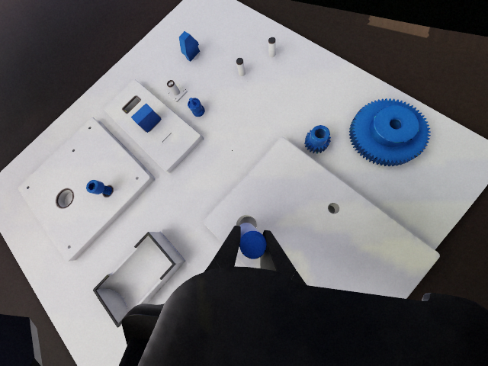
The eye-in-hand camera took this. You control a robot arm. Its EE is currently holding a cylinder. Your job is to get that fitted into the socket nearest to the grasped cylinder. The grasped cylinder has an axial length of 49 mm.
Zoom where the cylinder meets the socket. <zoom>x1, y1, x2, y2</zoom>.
<zoom>190, 170, 290, 270</zoom>
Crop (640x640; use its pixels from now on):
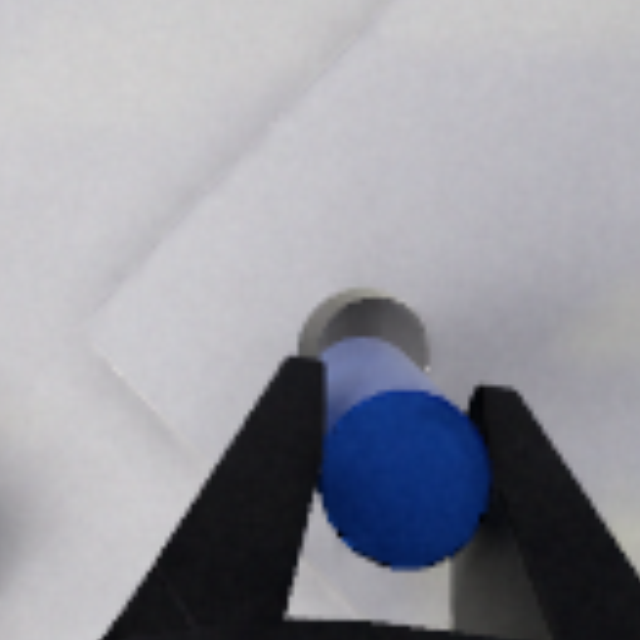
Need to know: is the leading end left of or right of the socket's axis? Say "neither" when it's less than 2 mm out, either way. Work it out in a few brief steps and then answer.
Leading end at (363, 401), socket at (362, 353)
Gap along the axis ≈ 8.9 mm
Pushed straight in, it lands at (372, 403)
Its miss has a component of 9.6 px right
Scale that way ≈ 7.53 px/mm
Offset = 9.6 / 7.53 = 1.3 mm
=> neither
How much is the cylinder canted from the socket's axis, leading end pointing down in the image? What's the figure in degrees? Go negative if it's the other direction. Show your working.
Leading end at (363, 401)
30 mm back along its center line: (386, 443)
If it were straight, that would be at (323, 396)
The difference has a component of 46.8 px down in the image
At about 10.02 px/mm, that's 46.8 / 10.02 = 4.7 mm
Its tail end leans asin(4.7 / 30) = 9° that way, so its leading end points up in the image
=> -9
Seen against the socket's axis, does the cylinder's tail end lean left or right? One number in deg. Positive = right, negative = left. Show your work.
Leading end at (363, 401)
30 mm back along its center line: (386, 443)
If it were straight, that would be at (323, 396)
The difference has a component of 61.3 px right
At about 9.62 px/mm, that's 61.3 / 9.62 = 6.4 mm
Its tail end leans asin(6.4 / 30) = 12° that way, so its leading end points left
=> 12
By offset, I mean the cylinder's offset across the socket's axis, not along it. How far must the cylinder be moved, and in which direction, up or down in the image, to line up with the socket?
6.4 mm up
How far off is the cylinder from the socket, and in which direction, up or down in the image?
6.4 mm down
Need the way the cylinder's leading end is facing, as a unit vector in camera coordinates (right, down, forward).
[-0.07, 0.09, 0.99]
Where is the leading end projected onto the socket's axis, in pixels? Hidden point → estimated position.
(353, 349)
